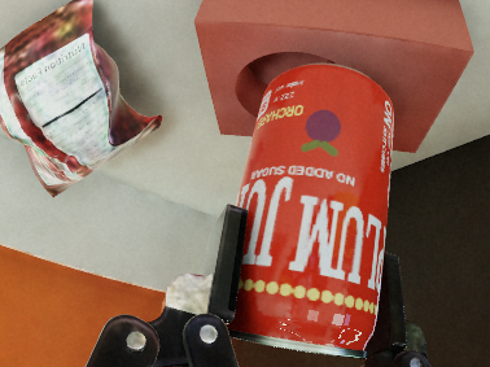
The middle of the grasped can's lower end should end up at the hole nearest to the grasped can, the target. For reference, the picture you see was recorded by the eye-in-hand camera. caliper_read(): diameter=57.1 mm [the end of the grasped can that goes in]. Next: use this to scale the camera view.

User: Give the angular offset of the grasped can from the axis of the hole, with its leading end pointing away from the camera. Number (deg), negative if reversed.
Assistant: -1

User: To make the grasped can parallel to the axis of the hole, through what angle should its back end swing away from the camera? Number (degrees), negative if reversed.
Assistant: -1

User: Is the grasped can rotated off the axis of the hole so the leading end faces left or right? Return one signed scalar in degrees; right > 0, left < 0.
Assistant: 5

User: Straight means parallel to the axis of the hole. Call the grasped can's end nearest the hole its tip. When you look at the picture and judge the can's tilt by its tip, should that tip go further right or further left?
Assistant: The tip should go further left.

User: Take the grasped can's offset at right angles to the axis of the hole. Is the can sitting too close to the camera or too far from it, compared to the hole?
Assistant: Too close
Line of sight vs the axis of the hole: 52°
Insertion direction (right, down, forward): [0.07, -0.91, 0.41]
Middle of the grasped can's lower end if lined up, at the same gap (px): (295, 107)
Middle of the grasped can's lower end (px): (329, 99)

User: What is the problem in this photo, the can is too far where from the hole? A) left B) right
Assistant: B
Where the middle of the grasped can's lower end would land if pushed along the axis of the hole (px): (330, 86)
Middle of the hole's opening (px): (296, 95)
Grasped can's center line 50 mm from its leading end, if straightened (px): (323, 203)
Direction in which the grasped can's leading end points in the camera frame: [0.15, -0.91, 0.39]
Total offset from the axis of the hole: 17.5 mm
